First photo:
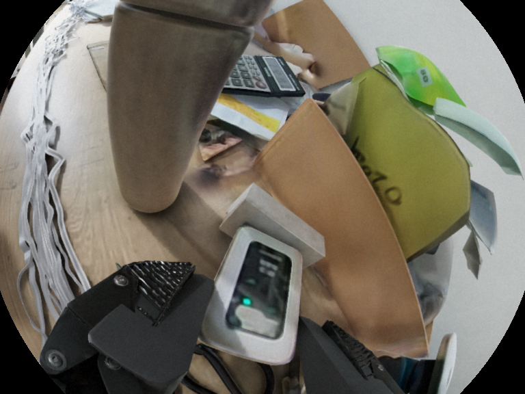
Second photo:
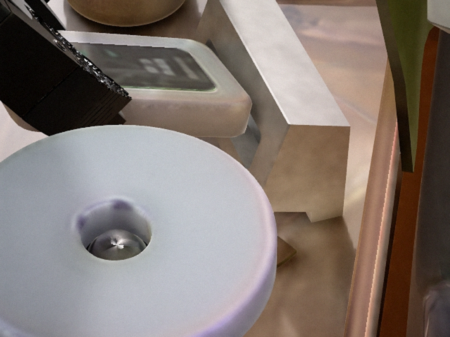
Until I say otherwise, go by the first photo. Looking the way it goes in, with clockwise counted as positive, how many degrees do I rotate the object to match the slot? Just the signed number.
+11

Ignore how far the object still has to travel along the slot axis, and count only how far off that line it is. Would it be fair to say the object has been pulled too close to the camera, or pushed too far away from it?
pulled
